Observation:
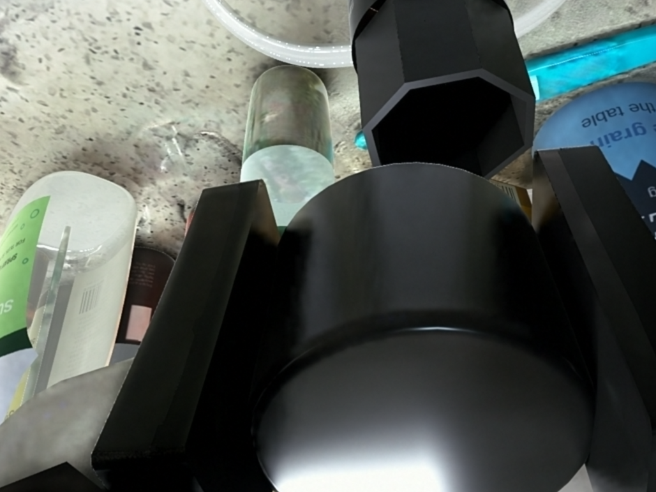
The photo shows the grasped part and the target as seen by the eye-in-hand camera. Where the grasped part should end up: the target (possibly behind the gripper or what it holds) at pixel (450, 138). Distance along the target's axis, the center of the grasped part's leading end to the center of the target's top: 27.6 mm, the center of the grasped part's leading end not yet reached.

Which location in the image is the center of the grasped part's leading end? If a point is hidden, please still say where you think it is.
[404, 277]
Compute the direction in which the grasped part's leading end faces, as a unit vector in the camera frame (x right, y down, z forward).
[0.02, -0.55, 0.84]
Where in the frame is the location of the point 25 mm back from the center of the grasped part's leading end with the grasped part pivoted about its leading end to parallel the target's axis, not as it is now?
[428, 485]
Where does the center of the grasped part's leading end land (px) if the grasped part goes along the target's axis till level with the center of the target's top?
[387, 122]
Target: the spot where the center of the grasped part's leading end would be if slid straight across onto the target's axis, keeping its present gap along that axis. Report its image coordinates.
[479, 288]
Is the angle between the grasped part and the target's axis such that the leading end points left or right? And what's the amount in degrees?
0°
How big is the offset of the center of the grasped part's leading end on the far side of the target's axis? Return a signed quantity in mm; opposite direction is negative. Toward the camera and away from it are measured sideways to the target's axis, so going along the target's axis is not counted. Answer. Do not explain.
-6.1
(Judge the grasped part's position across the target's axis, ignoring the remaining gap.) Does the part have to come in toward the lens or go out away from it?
out
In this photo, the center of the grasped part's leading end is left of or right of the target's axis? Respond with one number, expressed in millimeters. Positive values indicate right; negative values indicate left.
-9.5
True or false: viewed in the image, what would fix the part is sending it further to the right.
True
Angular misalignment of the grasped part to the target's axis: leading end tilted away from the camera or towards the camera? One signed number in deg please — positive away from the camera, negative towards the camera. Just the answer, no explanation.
22
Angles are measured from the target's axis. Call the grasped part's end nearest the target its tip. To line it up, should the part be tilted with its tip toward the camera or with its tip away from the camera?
Tilt it 22° with its tip toward the camera.
